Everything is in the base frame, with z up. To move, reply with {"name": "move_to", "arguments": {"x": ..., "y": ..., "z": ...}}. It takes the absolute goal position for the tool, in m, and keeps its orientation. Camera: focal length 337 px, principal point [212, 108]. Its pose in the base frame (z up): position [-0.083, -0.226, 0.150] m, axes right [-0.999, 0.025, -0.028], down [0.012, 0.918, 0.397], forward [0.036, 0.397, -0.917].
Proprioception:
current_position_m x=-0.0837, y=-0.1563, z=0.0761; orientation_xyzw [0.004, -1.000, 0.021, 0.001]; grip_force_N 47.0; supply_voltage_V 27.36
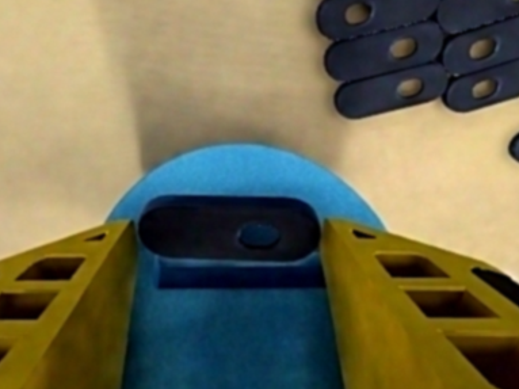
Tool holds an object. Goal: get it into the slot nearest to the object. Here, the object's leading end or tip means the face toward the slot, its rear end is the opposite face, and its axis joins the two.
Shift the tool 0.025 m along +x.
{"name": "move_to", "arguments": {"x": -0.0587, "y": -0.1563, "z": 0.0761}}

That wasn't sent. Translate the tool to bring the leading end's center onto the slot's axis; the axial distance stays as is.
{"name": "move_to", "arguments": {"x": -0.0884, "y": -0.1562, "z": 0.0763}}
